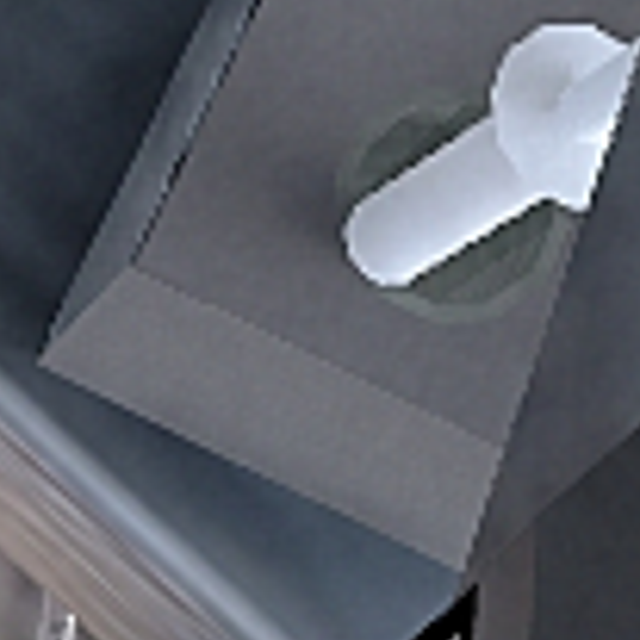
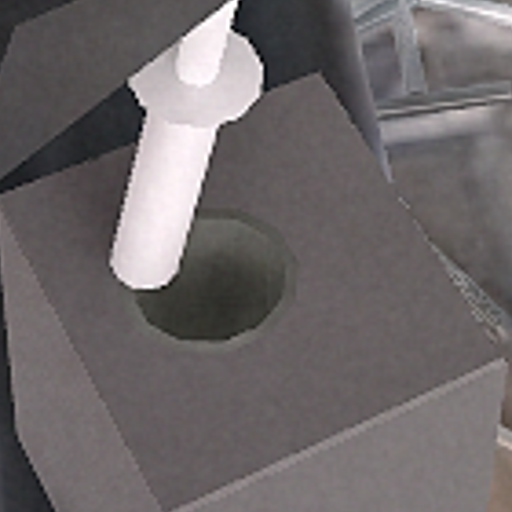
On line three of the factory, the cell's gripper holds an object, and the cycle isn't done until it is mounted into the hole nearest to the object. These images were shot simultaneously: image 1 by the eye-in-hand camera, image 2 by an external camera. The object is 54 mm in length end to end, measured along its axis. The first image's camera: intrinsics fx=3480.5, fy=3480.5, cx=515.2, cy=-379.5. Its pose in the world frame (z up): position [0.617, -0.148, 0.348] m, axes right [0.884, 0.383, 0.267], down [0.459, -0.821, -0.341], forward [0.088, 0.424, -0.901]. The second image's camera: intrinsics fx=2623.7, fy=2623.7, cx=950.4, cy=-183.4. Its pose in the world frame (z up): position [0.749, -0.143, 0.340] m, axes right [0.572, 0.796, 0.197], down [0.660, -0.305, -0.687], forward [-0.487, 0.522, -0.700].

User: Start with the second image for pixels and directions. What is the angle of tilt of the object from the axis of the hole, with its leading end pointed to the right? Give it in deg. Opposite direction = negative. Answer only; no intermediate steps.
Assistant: -9
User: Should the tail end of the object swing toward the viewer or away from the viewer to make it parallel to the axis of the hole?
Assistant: away
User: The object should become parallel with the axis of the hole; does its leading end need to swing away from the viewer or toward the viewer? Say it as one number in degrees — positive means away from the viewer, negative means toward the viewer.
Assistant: -3
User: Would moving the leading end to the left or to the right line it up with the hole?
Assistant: right
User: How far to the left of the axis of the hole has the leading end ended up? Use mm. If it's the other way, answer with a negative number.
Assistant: +4.6
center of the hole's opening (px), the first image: (453, 201)
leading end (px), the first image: (387, 239)
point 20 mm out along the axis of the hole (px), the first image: (557, 123)
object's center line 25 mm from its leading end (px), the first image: (586, 109)
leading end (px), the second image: (144, 261)
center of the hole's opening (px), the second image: (209, 279)
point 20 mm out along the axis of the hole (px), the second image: (209, 116)
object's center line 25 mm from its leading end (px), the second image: (197, 63)
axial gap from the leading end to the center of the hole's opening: 1.6 mm
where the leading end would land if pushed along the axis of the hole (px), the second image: (145, 273)
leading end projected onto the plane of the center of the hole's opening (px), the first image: (381, 244)
